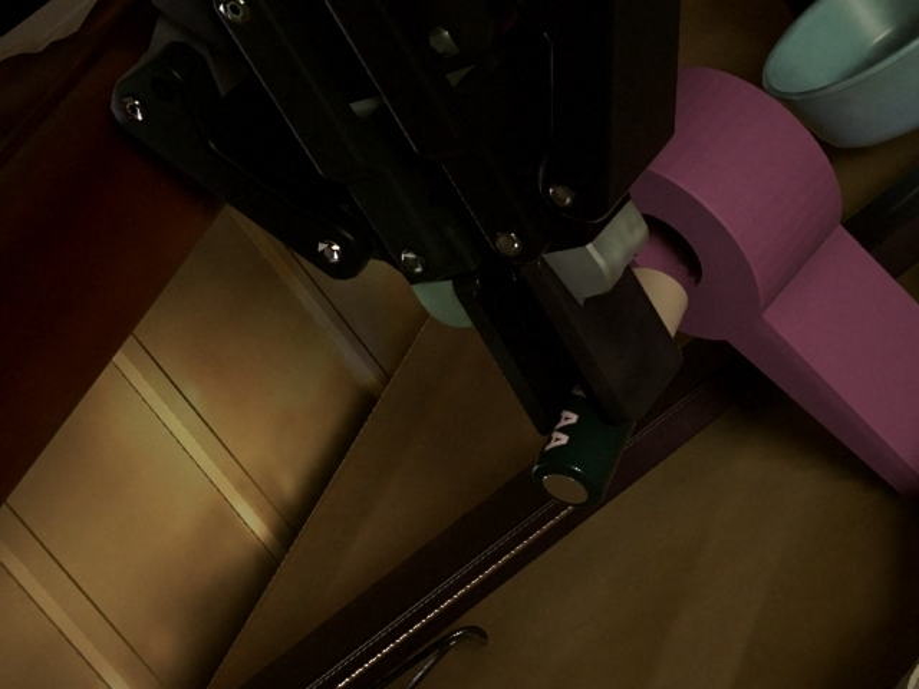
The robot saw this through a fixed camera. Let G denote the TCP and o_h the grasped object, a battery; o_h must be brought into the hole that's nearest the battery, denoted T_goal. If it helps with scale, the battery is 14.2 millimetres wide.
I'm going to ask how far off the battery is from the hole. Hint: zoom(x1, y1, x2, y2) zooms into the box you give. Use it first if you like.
zoom(480, 180, 830, 530)
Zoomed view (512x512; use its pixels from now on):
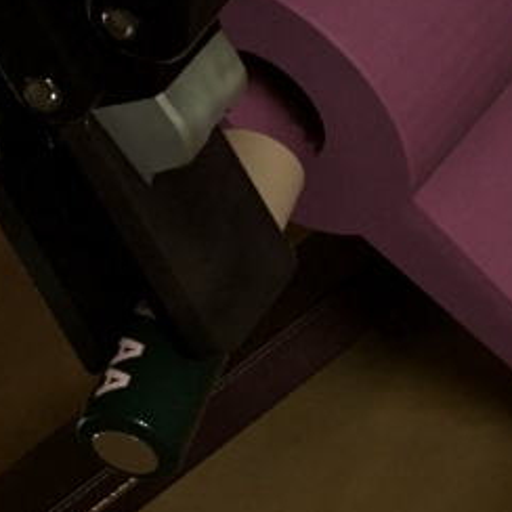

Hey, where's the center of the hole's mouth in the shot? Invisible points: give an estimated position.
[264, 105]

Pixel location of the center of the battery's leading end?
[259, 152]

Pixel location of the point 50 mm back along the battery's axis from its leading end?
[126, 450]

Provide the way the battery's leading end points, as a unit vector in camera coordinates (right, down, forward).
[0.38, -0.77, 0.52]

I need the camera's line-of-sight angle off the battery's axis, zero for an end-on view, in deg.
56°

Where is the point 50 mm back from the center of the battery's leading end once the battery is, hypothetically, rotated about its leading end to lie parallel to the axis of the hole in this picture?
[35, 406]

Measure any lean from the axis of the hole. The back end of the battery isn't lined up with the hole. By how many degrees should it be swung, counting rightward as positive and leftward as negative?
-14°

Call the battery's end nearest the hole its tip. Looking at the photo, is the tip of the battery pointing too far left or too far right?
It's pointing too far left.
